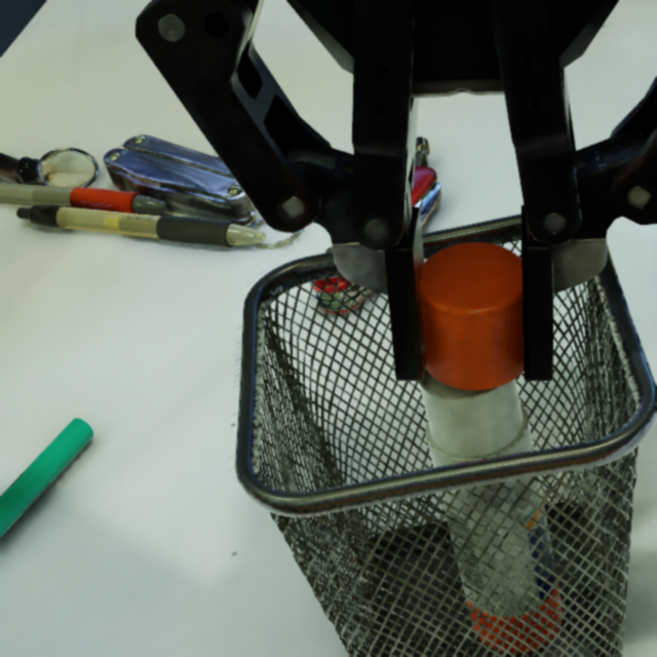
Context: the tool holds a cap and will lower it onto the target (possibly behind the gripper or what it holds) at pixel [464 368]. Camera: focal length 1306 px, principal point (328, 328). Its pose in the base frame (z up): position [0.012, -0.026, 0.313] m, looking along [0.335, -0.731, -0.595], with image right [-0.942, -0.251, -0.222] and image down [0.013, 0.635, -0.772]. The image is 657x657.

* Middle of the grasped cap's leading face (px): (476, 352)
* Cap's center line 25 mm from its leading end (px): (472, 276)
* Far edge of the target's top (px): (458, 338)
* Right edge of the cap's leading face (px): (531, 345)
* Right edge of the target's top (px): (511, 358)
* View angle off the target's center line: 50°
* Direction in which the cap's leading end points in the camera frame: [0.12, 0.74, 0.66]
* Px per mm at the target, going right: 4.0
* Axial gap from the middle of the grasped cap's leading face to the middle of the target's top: 2.3 mm
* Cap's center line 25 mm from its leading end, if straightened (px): (460, 273)
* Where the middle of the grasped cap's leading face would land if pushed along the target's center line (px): (478, 359)
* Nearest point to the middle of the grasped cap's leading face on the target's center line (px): (463, 361)
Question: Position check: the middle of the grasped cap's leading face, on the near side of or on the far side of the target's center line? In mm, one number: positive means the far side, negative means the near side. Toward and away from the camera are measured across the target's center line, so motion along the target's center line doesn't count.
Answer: 2.2
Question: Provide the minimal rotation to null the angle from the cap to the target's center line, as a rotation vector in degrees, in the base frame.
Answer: [2, 7, 0]
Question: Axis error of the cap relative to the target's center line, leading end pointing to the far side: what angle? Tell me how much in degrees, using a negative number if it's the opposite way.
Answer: 4
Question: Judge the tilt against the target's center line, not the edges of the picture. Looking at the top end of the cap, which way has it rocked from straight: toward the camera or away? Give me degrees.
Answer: Toward the camera, 4°
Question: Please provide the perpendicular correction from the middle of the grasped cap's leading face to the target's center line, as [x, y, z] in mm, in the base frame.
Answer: [3.0, 3.2, 0.0]
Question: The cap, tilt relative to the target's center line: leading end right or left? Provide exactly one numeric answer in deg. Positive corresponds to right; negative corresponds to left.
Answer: -6
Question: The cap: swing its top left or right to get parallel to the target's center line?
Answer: Left
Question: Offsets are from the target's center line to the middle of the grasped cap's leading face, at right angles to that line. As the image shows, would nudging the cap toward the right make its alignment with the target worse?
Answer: Yes
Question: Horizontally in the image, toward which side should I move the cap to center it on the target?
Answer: The left.
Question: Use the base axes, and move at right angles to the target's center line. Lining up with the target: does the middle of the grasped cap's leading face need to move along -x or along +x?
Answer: +x
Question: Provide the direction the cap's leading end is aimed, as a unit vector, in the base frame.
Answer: [0.12, -0.04, -0.99]
